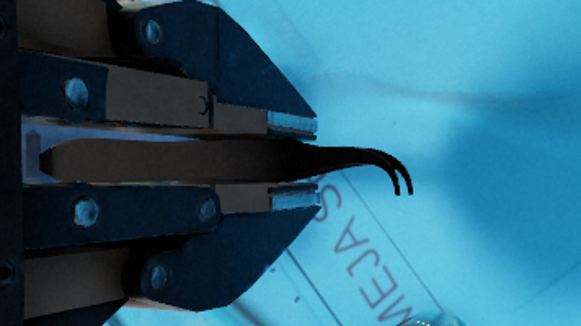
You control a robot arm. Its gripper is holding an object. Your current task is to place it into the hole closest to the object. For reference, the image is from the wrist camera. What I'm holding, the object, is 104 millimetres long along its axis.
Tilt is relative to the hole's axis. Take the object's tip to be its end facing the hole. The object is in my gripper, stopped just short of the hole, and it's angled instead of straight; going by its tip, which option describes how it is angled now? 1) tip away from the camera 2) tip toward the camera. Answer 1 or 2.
1
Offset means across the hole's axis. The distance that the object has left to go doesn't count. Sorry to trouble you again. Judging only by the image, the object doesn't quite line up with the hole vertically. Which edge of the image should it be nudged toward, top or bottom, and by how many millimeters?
Top, 1.7 mm
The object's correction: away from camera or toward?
Toward the camera.
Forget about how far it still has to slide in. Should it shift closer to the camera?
Yes
